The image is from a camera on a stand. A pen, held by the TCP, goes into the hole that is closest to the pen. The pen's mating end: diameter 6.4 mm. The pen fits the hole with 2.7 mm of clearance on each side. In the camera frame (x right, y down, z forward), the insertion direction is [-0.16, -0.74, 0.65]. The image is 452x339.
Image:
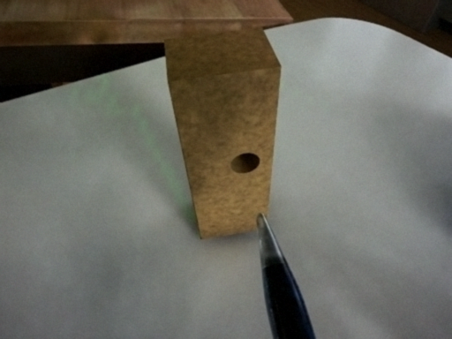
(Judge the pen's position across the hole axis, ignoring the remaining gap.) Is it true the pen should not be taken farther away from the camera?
No

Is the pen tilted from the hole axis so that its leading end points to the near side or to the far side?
near side

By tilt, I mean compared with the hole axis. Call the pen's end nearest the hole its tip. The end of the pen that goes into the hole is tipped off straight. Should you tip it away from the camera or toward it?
away

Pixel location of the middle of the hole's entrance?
(245, 163)

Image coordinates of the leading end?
(259, 214)

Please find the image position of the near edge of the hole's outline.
(242, 153)

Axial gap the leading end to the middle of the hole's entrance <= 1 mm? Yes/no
no

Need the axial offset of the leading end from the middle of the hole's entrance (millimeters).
25.8

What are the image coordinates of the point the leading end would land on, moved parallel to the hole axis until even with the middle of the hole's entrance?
(244, 159)

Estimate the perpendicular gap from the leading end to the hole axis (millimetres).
2.5
